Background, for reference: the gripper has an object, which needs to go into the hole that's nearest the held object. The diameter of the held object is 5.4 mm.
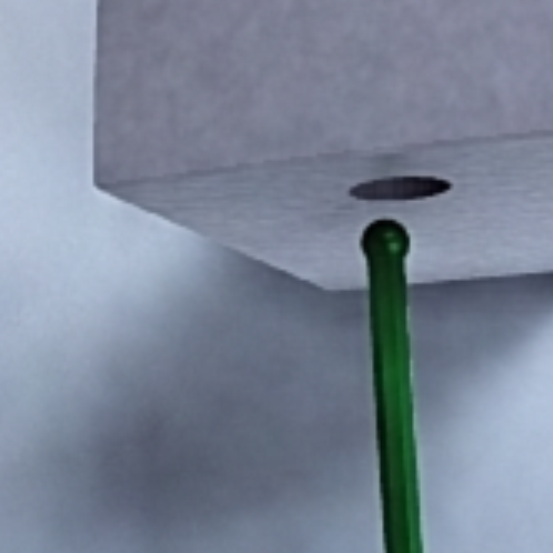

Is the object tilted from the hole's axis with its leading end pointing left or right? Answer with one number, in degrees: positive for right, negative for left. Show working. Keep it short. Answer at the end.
Leading end at x=384, y=219
30 mm back along its center line: x=400, y=494
If it were straight, that would be at x=402, y=494
The difference has a component of 2.0 px left
At about 9.3 px/mm, that's 2.0 / 9.3 = 0.2 mm
Its rear end leans asin(0.2 / 30) = 0° that way
Final answer: 0
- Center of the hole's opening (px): x=399, y=189
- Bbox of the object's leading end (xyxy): [362, 214, 405, 223]
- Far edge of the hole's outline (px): x=400, y=200
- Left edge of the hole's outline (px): x=347, y=192
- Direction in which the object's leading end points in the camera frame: [-0.06, -0.99, 0.12]
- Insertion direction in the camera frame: [-0.07, -0.99, 0.11]
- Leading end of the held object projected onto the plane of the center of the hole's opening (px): x=382, y=198
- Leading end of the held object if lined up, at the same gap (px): x=401, y=210
